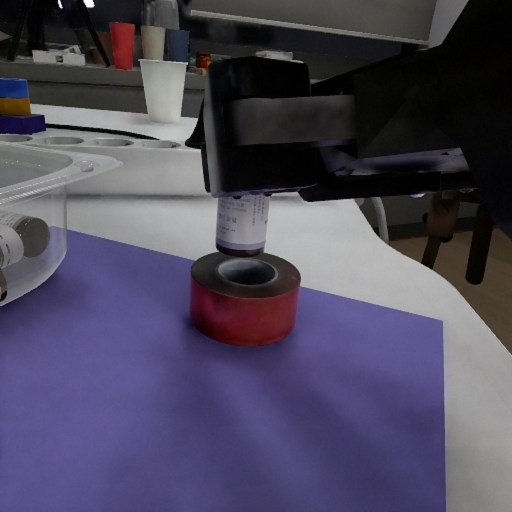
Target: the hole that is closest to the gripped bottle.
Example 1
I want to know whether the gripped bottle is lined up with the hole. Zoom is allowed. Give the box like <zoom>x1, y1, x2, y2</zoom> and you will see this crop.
<zoom>170, 180, 300, 310</zoom>
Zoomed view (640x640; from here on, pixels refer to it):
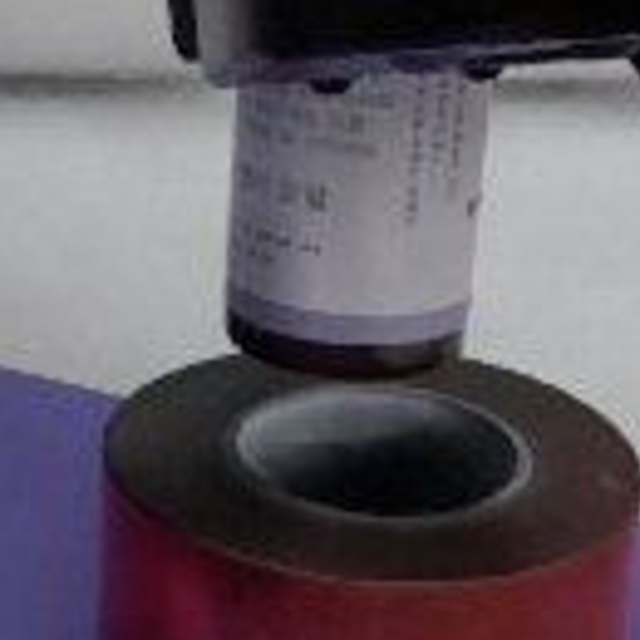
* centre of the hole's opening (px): (380, 448)
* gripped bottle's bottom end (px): (343, 343)
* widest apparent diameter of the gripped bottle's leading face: 241 px
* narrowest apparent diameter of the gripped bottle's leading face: 80 px
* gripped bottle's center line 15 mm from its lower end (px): (355, 192)
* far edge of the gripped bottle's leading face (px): (347, 305)
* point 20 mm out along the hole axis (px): (396, 252)
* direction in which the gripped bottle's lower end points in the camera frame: [-0.09, 0.94, 0.34]
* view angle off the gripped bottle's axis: 71°
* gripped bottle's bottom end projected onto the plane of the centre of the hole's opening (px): (338, 420)
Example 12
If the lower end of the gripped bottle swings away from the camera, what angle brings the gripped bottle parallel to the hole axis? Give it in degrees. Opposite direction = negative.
+3
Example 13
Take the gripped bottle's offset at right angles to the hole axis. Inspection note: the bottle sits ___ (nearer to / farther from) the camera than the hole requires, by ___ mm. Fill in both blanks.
Farther from, 5.6 mm
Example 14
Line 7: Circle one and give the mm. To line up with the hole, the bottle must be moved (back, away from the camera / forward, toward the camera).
Forward, toward the camera, 5.6 mm
